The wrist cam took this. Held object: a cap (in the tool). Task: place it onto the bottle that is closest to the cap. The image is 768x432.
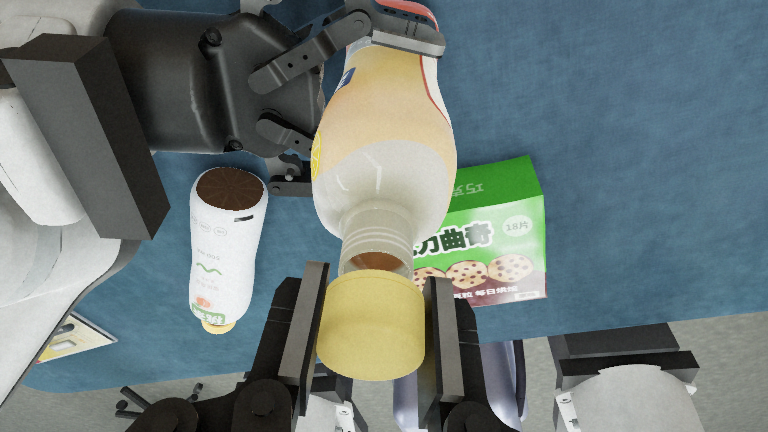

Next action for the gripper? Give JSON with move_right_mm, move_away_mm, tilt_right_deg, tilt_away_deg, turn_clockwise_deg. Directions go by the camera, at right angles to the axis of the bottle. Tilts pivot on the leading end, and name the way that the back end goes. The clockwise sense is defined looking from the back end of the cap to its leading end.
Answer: {"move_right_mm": -0.1, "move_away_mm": 5.0, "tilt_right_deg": 0, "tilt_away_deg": 0, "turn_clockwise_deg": 0}
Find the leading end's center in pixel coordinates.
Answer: [374, 301]
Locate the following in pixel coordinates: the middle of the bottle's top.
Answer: [375, 274]
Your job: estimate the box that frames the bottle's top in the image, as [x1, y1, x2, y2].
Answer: [338, 249, 413, 297]
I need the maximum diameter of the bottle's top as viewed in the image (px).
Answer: 76
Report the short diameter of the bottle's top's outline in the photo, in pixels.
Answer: 48
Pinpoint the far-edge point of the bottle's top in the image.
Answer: [374, 297]
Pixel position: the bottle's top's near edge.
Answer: [377, 248]
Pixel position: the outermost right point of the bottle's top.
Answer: [413, 277]
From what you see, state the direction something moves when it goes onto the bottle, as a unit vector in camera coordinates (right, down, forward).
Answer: [0.04, -0.68, 0.73]
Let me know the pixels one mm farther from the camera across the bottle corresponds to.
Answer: 1.9
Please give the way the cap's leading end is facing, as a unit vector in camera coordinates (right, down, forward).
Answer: [0.05, -0.68, 0.73]
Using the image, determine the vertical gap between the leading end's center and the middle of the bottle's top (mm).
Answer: 14
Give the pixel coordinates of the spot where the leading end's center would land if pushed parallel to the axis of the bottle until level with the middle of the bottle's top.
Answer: [376, 265]
